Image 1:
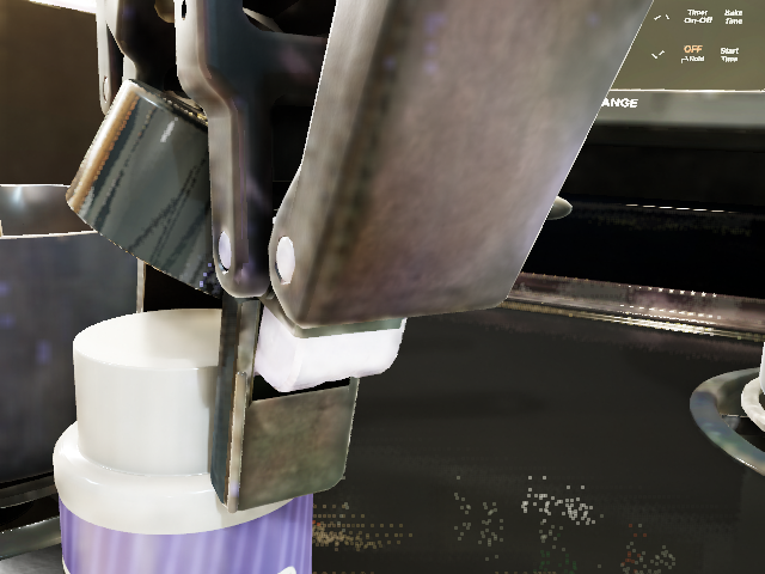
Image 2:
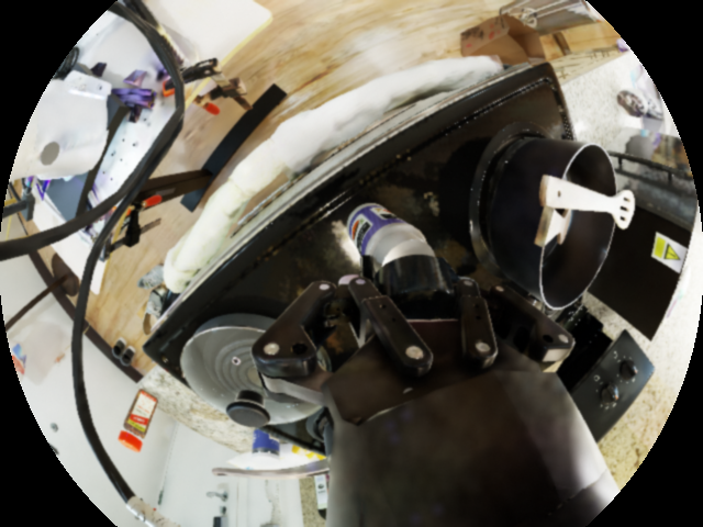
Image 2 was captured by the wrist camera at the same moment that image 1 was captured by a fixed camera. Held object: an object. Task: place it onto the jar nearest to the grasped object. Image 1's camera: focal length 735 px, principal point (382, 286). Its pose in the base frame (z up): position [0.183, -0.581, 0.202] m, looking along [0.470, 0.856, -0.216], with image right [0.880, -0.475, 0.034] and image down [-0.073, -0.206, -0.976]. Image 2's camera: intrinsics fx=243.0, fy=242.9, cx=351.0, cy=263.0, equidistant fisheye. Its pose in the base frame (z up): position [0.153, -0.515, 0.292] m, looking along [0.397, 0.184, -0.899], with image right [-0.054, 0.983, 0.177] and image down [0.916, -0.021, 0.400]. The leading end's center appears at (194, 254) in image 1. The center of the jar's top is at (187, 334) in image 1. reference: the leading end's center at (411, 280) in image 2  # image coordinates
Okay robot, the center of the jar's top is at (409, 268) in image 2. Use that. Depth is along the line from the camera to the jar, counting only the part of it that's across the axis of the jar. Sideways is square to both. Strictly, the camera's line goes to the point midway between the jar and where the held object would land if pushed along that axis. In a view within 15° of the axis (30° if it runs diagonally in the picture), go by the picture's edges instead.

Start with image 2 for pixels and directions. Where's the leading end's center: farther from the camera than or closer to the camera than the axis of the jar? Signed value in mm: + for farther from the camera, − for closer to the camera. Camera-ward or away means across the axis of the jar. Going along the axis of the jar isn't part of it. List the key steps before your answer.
Image 2: leading end at (411, 280), jar at (409, 268)
Image 1: leading end at (194, 254), jar at (187, 334)
Let g be the gap along the axis, d the offset away from image 2's camera, and s the offset to the right in image 2
s ≈ -3.7 mm
In image 2 it looks 5.9 mm out along the axis: 0.57 g + 0.82 d + 0.02 s = 5.9
In image 1 it looks 13.6 mm out along the axis: 0.96 g + 0.24 d + 0.14 s = 13.6
Solving: g = 15.6 mm, d = -3.6 mm
Answer: -3.6

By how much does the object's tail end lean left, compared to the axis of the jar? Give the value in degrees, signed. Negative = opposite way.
25

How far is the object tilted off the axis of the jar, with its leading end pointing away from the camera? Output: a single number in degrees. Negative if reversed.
-13

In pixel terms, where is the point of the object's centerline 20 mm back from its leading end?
(416, 310)

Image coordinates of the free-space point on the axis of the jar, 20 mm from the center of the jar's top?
(422, 283)

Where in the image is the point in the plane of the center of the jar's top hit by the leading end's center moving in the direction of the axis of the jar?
(402, 269)

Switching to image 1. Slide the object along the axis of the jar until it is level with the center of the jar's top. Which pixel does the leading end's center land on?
(196, 341)

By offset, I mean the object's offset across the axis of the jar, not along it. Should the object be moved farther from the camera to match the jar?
Yes

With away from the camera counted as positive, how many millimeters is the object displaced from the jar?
-4.9 mm
